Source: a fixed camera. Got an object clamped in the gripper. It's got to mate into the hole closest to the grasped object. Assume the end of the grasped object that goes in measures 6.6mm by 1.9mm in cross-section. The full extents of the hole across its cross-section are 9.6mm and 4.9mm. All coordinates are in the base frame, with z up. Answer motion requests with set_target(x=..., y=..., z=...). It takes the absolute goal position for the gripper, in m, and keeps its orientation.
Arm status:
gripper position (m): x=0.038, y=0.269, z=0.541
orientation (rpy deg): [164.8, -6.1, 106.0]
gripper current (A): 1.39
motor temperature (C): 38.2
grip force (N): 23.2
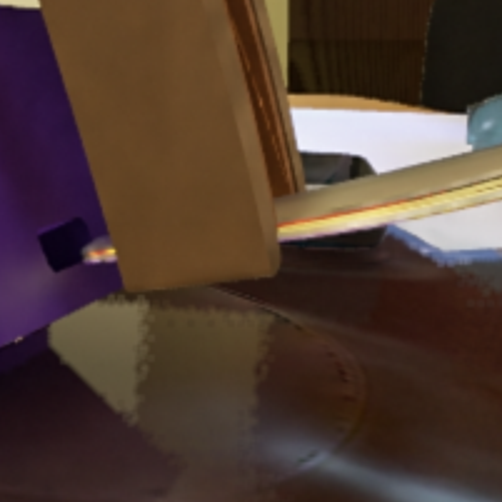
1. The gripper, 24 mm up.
set_target(x=0.038, y=0.269, z=0.565)
